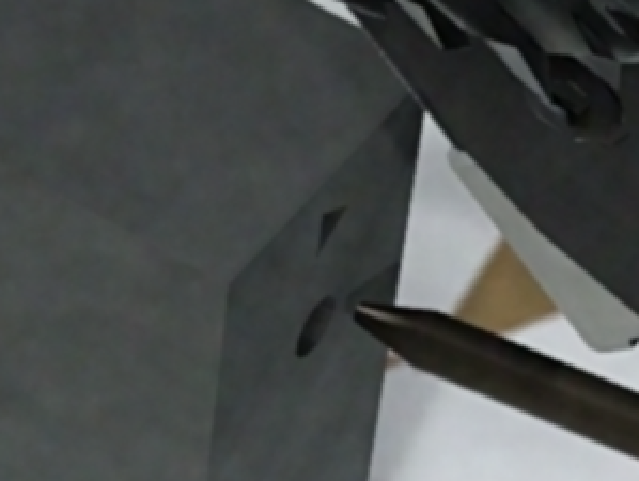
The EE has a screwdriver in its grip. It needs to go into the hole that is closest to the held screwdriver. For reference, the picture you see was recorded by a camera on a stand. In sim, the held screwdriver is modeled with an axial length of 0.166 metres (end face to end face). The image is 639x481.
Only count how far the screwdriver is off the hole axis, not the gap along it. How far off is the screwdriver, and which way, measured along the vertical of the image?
3 mm toward the top
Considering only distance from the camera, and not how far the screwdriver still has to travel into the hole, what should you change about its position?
Move it closer to the camera
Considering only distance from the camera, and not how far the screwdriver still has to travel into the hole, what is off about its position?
It is too far from the camera
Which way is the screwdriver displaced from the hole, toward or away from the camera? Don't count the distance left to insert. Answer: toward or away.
away
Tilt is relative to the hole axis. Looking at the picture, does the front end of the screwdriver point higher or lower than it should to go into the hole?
lower
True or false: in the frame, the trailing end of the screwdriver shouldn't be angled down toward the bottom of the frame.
False
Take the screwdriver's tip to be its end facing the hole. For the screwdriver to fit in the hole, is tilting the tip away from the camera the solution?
No
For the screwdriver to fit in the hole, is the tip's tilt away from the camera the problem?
Yes
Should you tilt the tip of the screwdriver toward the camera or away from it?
toward
